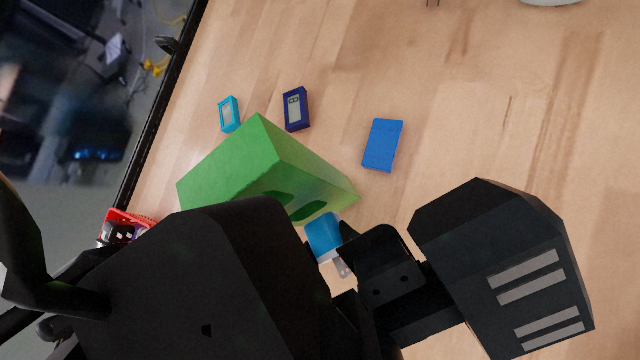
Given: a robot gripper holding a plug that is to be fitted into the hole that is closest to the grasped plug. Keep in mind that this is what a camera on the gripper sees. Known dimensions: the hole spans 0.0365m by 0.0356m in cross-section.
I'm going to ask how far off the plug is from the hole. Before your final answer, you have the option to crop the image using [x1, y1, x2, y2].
[220, 170, 370, 320]
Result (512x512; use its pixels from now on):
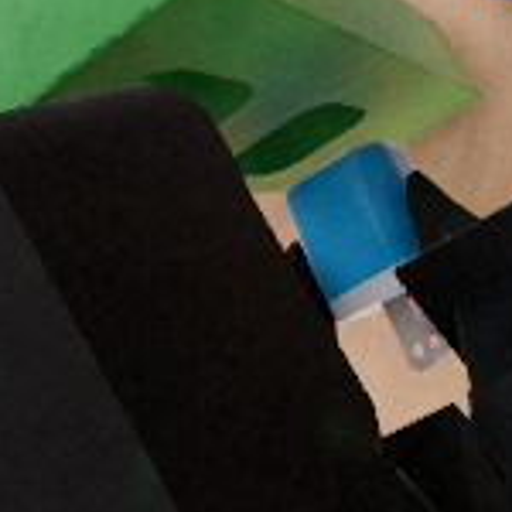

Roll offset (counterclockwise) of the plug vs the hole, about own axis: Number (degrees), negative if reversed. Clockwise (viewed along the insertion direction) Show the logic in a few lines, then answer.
Across its leading end, its midline runs from (298, 193) to (386, 139)
Matched to the hole, that would run from (299, 193) to (386, 139)
So it's rolled about 2° clockwise
Final answer: -2

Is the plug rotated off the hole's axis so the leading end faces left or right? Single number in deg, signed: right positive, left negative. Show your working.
Leading end at (341, 166)
50 mm back along its center line: (433, 358)
If it were straight, that would be at (438, 355)
The difference has a component of 5.6 px left
At about 4.32 px/mm, that's 5.6 / 4.32 = 1.3 mm
Its rear end leans asin(1.3 / 50) = 1° that way, so its leading end points right
Final answer: 1
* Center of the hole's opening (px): (296, 142)
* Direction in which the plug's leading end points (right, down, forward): [-0.42, -0.81, 0.41]
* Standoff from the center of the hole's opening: 10.7 mm
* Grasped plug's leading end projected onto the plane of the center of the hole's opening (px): (324, 131)
